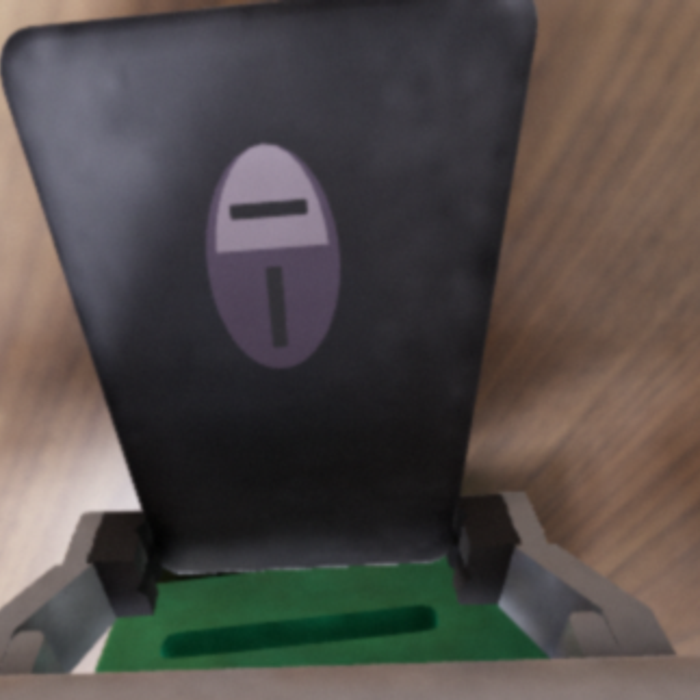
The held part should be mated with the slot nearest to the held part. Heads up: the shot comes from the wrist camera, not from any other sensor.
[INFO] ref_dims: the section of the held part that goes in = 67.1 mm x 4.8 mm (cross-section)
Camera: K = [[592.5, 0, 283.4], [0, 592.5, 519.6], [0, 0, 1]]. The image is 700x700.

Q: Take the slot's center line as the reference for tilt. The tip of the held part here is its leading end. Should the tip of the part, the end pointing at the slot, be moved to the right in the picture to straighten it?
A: Yes
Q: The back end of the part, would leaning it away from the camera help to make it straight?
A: Yes
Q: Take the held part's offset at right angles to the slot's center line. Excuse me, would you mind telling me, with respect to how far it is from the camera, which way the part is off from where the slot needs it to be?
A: Too near the camera
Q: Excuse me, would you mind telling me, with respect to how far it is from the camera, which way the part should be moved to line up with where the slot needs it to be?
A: Farther from the camera
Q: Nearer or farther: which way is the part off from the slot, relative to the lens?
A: Nearer
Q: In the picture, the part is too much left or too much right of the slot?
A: Too much right
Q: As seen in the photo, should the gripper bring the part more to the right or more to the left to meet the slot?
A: It should bring it more to the left.
